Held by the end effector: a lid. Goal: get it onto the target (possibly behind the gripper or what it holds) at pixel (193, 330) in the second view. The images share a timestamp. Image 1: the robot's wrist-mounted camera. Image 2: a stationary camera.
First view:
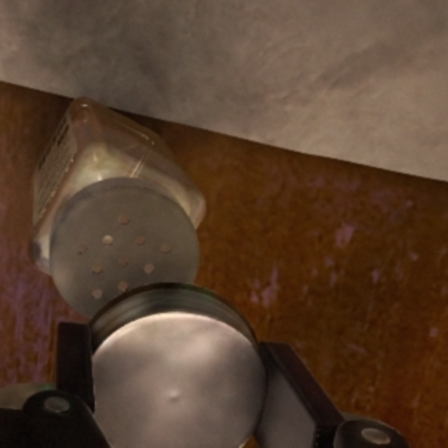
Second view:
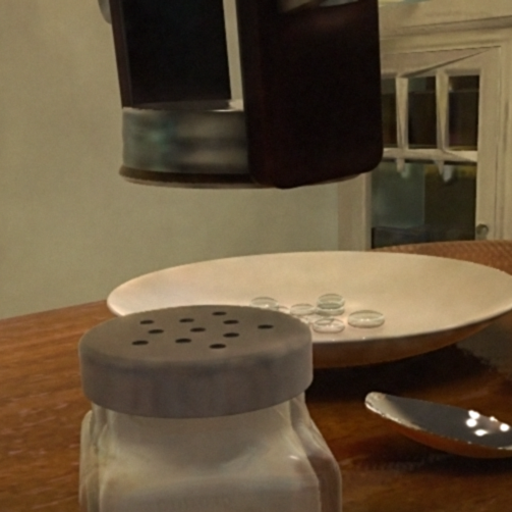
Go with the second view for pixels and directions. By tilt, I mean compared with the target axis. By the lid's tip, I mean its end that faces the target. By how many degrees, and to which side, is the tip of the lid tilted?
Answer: 2° to the left
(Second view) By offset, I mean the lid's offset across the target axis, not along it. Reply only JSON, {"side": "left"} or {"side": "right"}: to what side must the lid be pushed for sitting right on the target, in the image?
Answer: {"side": "left"}
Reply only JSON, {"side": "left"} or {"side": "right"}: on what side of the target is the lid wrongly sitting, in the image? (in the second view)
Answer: {"side": "right"}
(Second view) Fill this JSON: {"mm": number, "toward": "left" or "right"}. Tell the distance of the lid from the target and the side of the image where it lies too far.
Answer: {"mm": 9.3, "toward": "right"}
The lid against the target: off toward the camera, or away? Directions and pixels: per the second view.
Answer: away
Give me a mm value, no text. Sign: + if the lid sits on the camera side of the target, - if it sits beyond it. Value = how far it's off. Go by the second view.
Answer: -15.6
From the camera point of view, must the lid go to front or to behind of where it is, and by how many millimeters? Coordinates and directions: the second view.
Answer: To front, 15.6 mm
